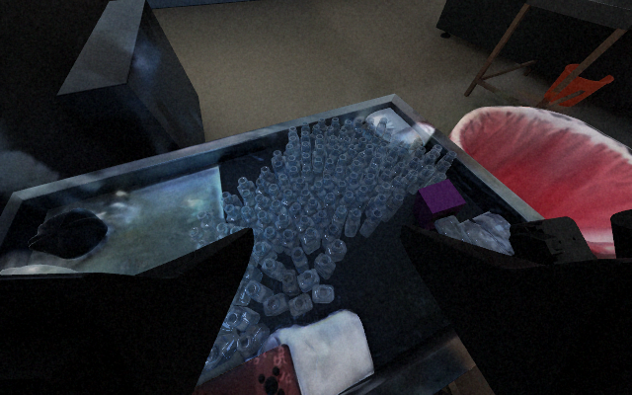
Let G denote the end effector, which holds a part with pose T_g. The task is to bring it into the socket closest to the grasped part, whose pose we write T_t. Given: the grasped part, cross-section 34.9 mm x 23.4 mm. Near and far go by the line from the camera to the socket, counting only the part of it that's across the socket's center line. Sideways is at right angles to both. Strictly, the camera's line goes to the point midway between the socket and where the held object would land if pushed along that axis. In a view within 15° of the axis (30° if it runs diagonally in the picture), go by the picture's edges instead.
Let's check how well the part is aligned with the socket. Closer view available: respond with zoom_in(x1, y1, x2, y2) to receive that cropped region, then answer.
zoom_in(410, 180, 510, 280)
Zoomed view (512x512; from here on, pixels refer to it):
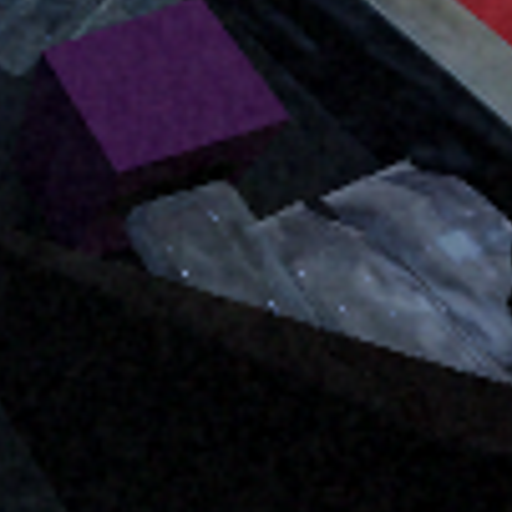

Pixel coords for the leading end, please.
(173, 202)

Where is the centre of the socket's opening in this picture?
(172, 189)

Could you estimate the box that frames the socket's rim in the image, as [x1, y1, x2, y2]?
[118, 164, 230, 212]

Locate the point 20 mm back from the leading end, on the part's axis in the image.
(205, 252)

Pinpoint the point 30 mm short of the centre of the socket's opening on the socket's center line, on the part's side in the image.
(221, 265)

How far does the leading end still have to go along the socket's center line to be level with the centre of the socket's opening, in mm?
3.8 mm

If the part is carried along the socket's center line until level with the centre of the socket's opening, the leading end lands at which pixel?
(167, 192)

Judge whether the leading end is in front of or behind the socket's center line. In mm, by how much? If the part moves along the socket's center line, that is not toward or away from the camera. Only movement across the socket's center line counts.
Unclear from this view: probably between 23.0 mm in front and 7.0 mm behind. I'd look again from closer, or from another side.

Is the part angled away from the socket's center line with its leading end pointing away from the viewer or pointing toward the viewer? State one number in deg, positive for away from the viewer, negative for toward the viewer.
1

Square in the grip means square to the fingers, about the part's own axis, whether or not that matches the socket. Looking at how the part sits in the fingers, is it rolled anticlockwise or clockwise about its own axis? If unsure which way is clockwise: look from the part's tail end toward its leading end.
Anticlockwise

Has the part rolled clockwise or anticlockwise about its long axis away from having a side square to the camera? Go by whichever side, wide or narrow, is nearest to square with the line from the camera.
Clockwise

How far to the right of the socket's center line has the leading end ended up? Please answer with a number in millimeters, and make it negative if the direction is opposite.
-2.1
